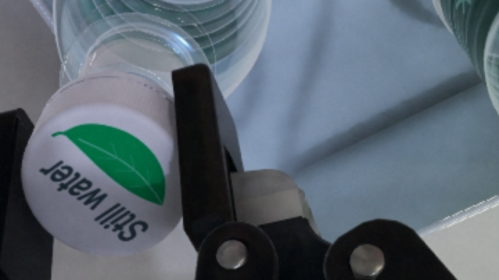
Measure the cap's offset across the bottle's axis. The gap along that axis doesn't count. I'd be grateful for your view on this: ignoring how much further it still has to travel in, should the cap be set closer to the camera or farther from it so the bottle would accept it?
closer
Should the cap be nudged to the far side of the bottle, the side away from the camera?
No
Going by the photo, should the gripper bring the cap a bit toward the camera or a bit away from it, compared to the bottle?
A bit toward the camera, 3.9 mm.
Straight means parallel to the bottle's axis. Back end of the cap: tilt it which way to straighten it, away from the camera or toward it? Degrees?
Away from the camera, 3.3°
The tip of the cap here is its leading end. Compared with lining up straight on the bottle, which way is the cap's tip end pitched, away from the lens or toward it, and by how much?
Away from the lens, 3.3°
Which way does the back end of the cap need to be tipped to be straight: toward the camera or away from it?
The back end needs to be tipped away from the camera.
